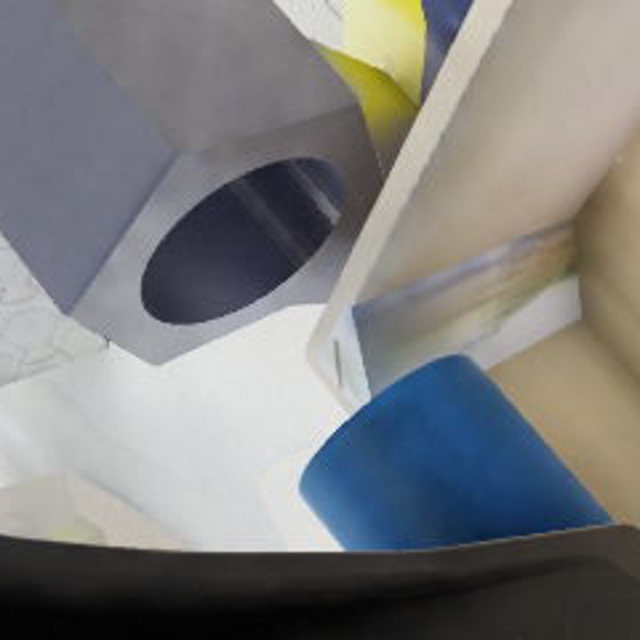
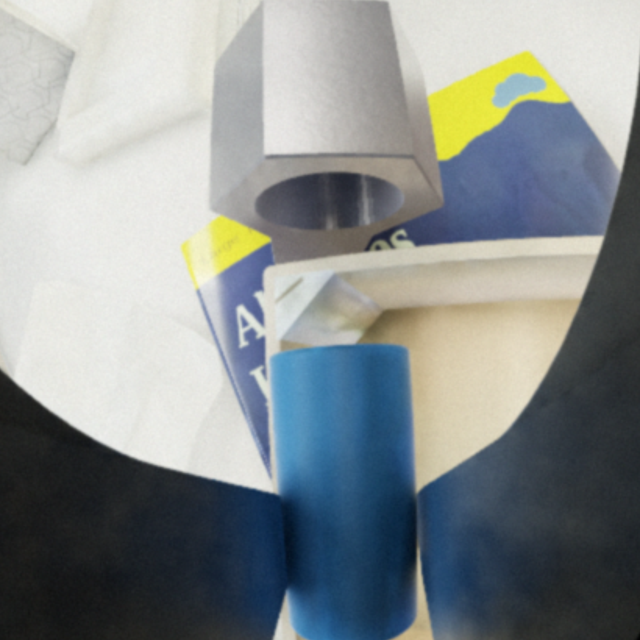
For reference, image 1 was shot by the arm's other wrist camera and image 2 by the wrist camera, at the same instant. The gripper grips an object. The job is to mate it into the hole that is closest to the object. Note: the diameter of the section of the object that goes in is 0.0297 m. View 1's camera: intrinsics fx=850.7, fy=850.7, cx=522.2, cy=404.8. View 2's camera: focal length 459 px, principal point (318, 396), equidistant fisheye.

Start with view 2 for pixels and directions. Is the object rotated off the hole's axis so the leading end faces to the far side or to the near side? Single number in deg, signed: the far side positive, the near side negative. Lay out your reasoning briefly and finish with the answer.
Leading end at (339, 350)
50 mm back along its center line: (352, 578)
If it were straight, that would be at (349, 578)
The difference has a component of 0.3 px to the near side
At about 1.79 px/mm, that's 0.3 / 1.79 = 0.2 mm
Its rear end leans asin(0.2 / 50) = 0° that way
Answer: 0
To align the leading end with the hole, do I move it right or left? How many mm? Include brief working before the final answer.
Leading end at (339, 350), hole at (329, 205)
Gap along the axis ≈ 33.3 mm
Pushed straight in, it lands at (330, 201)
Its miss has a component of 0.7 px right
Scale that way ≈ 4.51 px/mm
Offset = 0.7 / 4.51 = 0.2 mm
Answer: 0.2 mm left
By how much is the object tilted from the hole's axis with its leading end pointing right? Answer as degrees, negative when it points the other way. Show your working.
Leading end at (339, 350)
50 mm back along its center line: (352, 578)
If it were straight, that would be at (349, 578)
The difference has a component of 2.7 px right
At about 4.51 px/mm, that's 2.7 / 4.51 = 0.6 mm
Its rear end leans asin(0.6 / 50) = 1° that way, so its leading end points left
Answer: -1
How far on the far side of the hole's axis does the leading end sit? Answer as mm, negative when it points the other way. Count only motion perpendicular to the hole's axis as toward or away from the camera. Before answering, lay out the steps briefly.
View 2: leading end at (339, 350), hole at (329, 205)
View 1: leading end at (385, 422), hole at (249, 245)
Let g be the gap along the axis, d the offset away from view 2's camera, and s the offset to the right in view 2
s ≈ 0.2 mm
In view 2 it looks 30.0 mm out along the axis: 0.92 g + 0.38 d = 30.0
In view 1 it looks -1.0 mm across the axis (right is positive): 0.59 d + 0.81 s = -1.0
Solving: g = 33.4 mm, d = -2.0 mm
Answer: -2.0
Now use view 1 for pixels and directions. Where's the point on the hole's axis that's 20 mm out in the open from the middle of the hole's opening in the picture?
(334, 348)
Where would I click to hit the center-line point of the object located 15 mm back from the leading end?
(454, 506)
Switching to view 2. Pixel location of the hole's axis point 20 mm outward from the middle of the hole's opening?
(334, 290)
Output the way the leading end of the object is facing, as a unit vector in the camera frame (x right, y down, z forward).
[-0.06, -1.00, -0.02]
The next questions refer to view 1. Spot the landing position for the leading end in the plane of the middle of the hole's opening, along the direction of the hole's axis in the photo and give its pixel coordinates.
(240, 245)
